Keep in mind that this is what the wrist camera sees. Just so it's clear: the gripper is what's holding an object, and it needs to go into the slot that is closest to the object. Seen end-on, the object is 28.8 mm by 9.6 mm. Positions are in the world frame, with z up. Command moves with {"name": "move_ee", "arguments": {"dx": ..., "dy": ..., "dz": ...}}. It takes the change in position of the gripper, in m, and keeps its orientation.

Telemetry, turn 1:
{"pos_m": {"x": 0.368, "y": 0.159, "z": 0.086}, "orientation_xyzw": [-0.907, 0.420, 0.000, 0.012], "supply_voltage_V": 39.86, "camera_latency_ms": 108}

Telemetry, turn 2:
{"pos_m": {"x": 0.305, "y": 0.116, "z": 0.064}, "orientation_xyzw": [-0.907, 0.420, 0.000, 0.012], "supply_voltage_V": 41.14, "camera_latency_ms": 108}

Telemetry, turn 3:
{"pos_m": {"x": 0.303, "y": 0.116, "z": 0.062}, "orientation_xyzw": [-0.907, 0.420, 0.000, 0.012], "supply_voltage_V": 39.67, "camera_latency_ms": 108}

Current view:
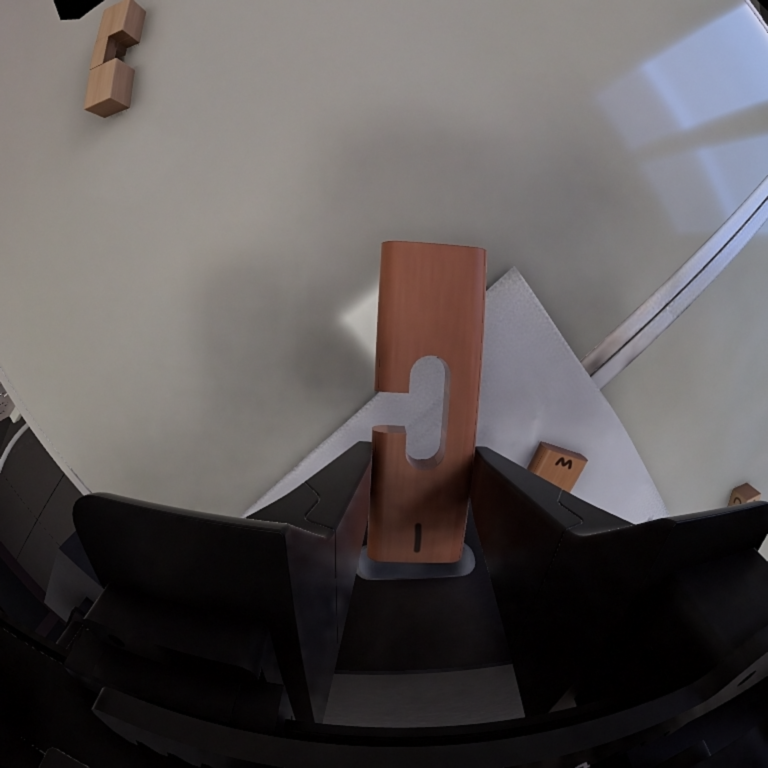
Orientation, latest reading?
[-0.907, 0.420, 0.000, 0.012]
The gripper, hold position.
{"name": "move_ee", "arguments": {"dx": 0.000, "dy": 0.000, "dz": 0.000}}
